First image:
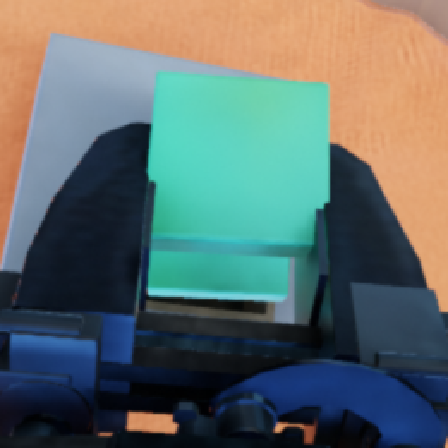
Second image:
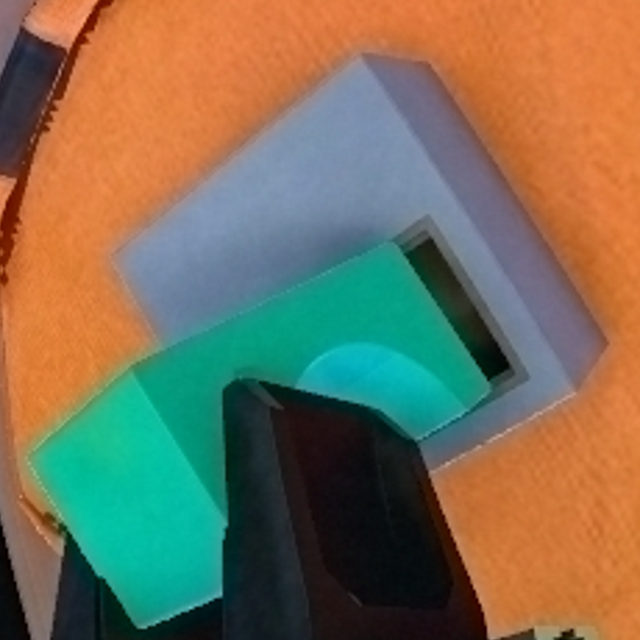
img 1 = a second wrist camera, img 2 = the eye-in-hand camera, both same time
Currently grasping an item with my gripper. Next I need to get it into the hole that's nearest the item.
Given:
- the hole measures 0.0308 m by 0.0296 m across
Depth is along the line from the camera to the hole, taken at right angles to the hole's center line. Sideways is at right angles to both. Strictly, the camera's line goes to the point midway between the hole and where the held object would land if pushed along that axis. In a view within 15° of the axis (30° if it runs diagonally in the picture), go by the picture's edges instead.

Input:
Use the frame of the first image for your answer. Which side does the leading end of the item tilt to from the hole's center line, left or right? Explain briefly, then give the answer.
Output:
Leading end at [219, 234]
50 mm back along its center line: [235, 172]
If it were straight, that would be at [296, 174]
The difference has a component of 58.9 px left
At about 5.32 px/mm, that's 58.9 / 5.32 = 11.1 mm
Its rear end leans asin(11.1 / 50) = 13° that way, so its leading end points right
=> right
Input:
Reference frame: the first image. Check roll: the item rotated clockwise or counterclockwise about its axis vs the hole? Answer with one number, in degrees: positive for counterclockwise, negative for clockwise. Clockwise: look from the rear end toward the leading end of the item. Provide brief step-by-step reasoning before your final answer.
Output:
Across its leading end, its midline runs from [153, 230] to [284, 238]
Matched to the hole, that would run from [153, 228] to [284, 240]
So it's rolled about 2° counterclockwise
=> +2
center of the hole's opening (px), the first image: [209, 243]
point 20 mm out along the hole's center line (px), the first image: [233, 224]
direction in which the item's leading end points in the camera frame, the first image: [-0.11, 0.43, 0.89]
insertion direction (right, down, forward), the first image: [-0.33, 0.42, 0.85]
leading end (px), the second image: [382, 355]
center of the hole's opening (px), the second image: [401, 345]
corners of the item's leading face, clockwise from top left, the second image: [283, 325], [393, 238], [494, 388], [370, 460]
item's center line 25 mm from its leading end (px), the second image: [295, 411]
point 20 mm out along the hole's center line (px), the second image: [358, 371]
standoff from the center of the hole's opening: 8.8 mm
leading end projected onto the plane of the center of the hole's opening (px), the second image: [400, 344]
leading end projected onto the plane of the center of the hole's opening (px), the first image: [209, 242]
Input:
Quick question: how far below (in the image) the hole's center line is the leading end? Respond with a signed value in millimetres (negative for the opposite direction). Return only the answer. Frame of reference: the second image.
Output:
-0.2
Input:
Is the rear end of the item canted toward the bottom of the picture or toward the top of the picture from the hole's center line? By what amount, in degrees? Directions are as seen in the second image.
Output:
1° down
